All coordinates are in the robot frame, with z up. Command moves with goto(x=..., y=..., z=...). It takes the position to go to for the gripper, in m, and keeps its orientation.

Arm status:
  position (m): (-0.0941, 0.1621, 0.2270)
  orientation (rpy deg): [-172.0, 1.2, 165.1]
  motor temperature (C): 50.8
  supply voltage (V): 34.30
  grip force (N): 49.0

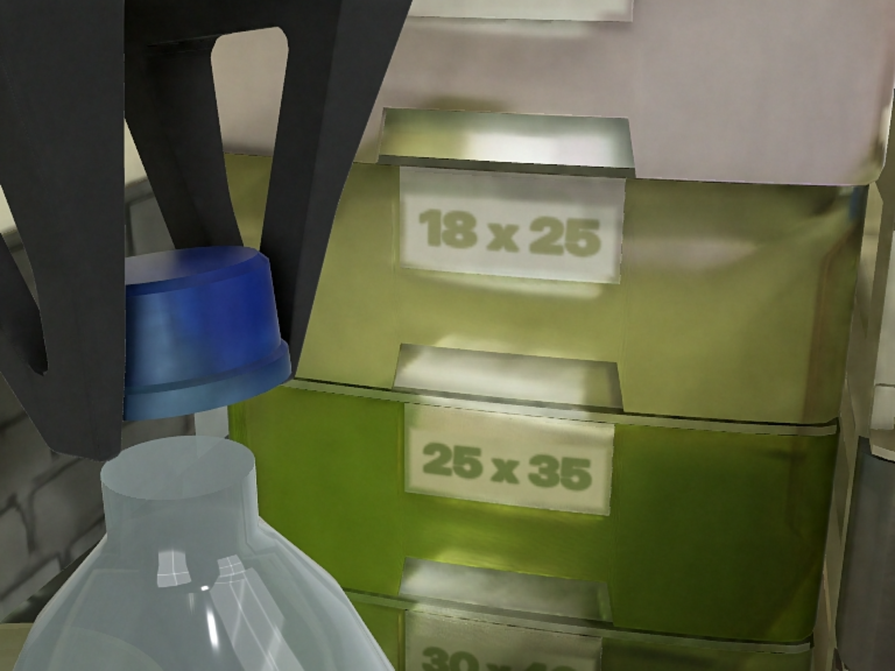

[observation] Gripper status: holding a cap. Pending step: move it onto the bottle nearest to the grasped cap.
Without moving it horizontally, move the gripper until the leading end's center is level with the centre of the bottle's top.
goto(x=-0.0941, y=0.1621, z=0.2096)
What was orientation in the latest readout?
[-172.0, 1.2, 165.1]
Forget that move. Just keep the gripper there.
goto(x=-0.0941, y=0.1621, z=0.2270)
